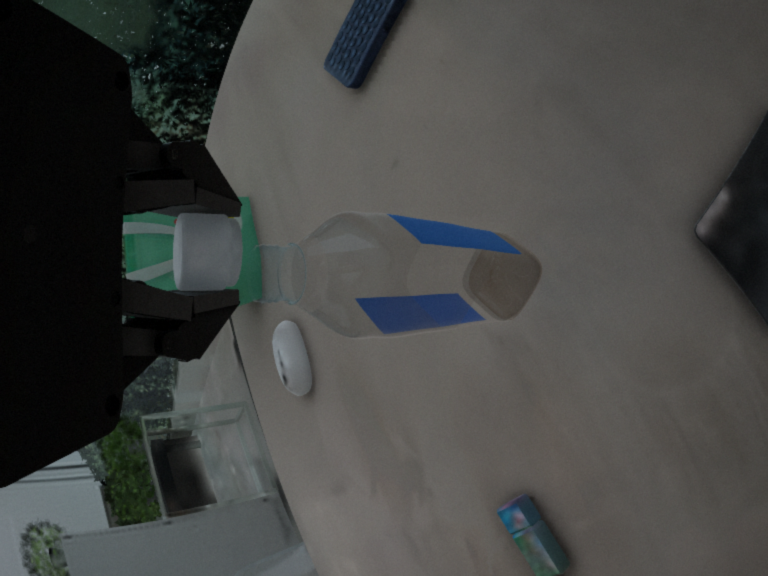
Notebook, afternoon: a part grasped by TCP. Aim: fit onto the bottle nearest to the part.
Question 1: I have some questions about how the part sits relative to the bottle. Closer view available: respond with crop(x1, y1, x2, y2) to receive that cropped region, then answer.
crop(150, 160, 340, 350)
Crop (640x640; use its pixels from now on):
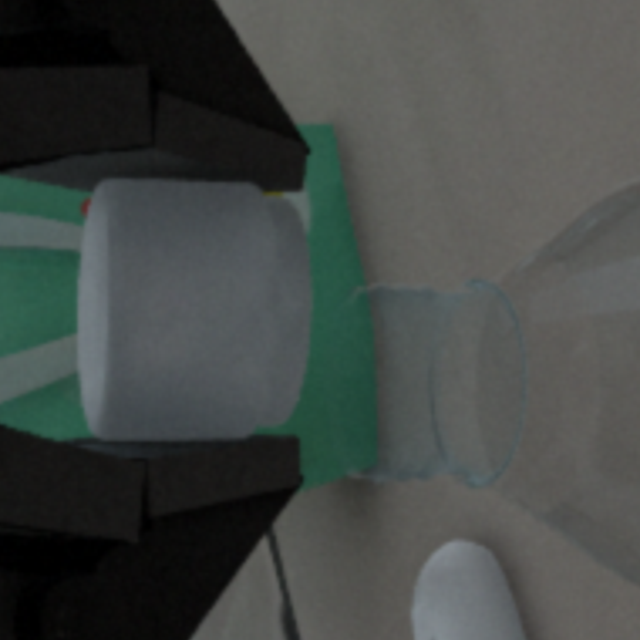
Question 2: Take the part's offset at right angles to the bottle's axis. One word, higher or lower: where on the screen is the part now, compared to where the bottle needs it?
higher
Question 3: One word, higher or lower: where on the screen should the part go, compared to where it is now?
lower
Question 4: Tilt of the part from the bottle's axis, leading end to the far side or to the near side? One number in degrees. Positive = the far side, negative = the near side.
-1
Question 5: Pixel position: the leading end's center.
x=278, y=311
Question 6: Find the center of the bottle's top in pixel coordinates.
x=367, y=383
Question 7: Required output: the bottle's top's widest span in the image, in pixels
200
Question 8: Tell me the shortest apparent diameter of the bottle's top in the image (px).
71
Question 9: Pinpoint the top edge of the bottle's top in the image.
x=369, y=281
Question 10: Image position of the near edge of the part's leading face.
x=312, y=308
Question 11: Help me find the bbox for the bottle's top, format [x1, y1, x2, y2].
[334, 282, 405, 482]
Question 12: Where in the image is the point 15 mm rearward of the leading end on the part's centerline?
x=165, y=309
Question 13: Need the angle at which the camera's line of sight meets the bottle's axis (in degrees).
69
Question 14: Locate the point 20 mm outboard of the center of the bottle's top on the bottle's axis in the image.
x=223, y=383
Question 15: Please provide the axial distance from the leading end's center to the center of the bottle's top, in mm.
13
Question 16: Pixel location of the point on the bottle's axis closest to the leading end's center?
x=273, y=383
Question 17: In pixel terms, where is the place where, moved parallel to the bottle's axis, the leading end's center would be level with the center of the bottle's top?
x=373, y=313
